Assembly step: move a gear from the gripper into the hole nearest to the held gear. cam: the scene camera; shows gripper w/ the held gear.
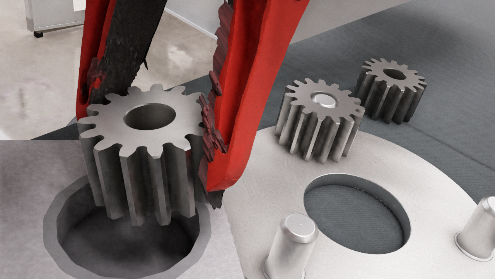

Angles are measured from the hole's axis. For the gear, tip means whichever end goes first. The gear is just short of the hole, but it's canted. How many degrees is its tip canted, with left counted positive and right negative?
-10°
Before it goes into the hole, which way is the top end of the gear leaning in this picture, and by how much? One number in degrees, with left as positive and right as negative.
10°
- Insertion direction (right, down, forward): [-0.19, 0.79, 0.58]
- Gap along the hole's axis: 7.3 mm
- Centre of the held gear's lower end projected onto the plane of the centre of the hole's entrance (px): (156, 197)
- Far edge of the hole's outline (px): (135, 173)
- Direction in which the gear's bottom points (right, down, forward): [-0.01, 0.82, 0.57]
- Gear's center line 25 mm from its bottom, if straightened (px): (164, 120)
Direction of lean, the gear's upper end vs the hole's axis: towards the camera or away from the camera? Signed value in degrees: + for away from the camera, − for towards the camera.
3
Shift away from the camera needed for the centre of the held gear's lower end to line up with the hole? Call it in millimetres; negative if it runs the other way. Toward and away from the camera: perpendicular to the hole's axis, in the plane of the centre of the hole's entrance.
-11.0
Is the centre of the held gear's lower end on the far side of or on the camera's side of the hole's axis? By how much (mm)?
Far side, 11.0 mm
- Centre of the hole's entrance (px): (130, 220)
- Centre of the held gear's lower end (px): (158, 181)
